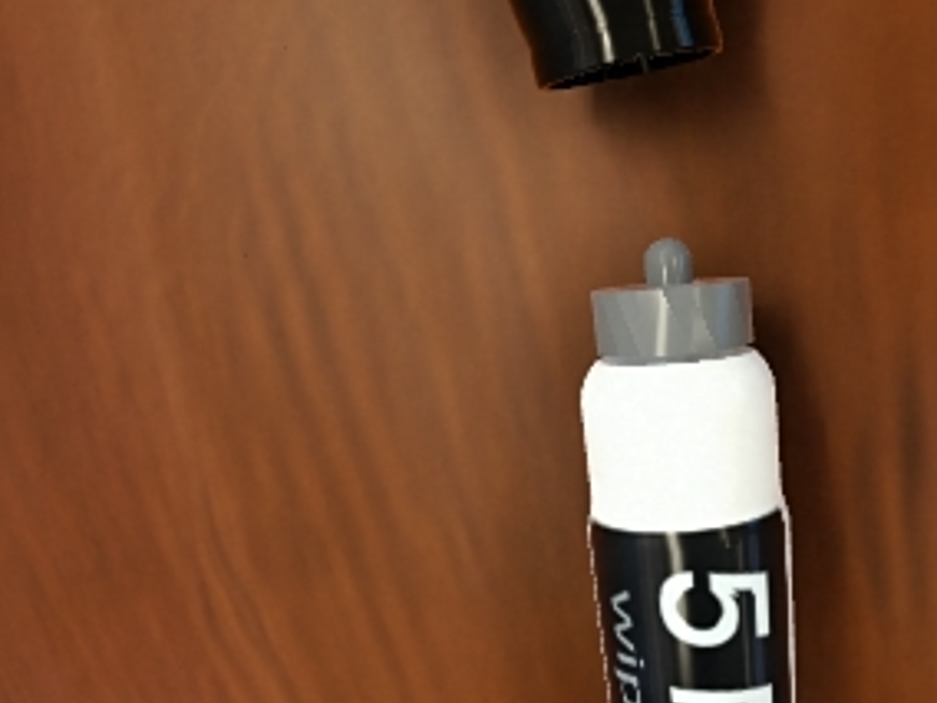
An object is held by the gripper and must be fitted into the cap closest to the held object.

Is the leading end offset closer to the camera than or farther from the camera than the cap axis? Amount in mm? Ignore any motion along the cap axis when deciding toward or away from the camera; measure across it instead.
Unclear from this view: somewhere between 9.0 mm closer and 5.0 mm farther. I'd look again from closer, or from another side.
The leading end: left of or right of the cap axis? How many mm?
Left, 0.3 mm
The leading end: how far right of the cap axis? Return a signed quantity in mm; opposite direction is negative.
-0.3
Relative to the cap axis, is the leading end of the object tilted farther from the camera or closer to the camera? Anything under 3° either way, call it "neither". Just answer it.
Farther
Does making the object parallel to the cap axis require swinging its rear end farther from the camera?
Yes
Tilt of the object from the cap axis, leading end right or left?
Right
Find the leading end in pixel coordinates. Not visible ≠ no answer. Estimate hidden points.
(666, 238)
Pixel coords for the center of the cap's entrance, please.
(630, 69)
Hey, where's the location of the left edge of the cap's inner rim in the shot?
(546, 89)
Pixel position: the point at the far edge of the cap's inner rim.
(632, 75)
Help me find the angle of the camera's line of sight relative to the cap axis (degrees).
85°
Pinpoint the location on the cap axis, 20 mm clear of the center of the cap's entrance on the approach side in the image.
(683, 295)
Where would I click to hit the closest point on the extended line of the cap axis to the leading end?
(669, 235)
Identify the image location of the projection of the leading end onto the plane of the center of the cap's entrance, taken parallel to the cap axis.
(626, 68)
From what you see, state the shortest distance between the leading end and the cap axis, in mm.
1.6 mm
